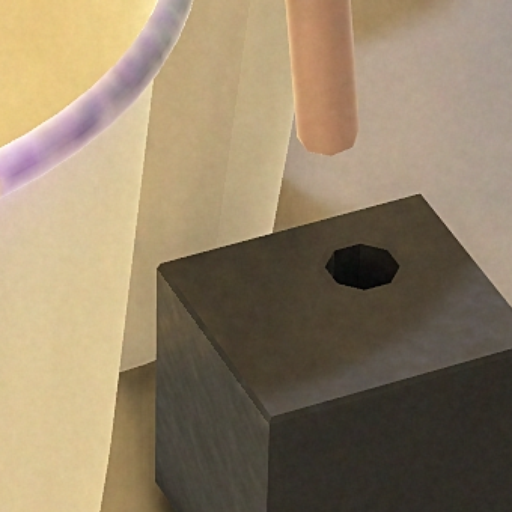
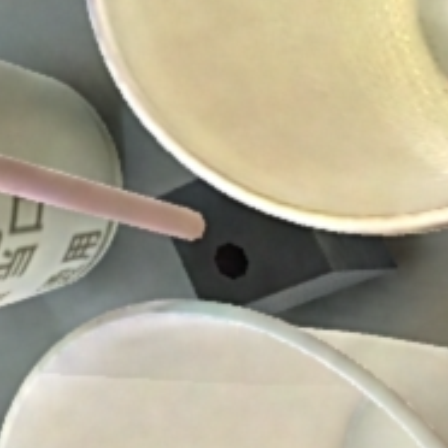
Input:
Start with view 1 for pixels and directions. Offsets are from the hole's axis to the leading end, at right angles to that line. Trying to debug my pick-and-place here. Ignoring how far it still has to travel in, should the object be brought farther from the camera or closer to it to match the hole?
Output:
Farther

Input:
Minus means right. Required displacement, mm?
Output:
-3.6 mm

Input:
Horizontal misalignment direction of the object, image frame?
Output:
left

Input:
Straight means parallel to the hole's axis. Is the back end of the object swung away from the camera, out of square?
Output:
No

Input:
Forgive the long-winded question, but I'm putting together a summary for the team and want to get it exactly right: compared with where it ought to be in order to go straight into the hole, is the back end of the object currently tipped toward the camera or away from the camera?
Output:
Toward

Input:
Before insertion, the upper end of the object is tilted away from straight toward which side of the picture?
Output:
Left
